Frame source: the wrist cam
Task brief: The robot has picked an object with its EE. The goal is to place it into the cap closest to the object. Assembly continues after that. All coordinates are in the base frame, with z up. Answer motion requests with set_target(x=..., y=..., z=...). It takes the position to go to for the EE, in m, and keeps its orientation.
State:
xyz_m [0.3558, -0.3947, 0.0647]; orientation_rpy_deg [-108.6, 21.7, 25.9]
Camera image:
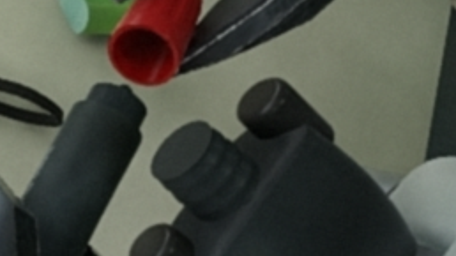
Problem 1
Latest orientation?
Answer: [-108.6, 21.7, 25.9]
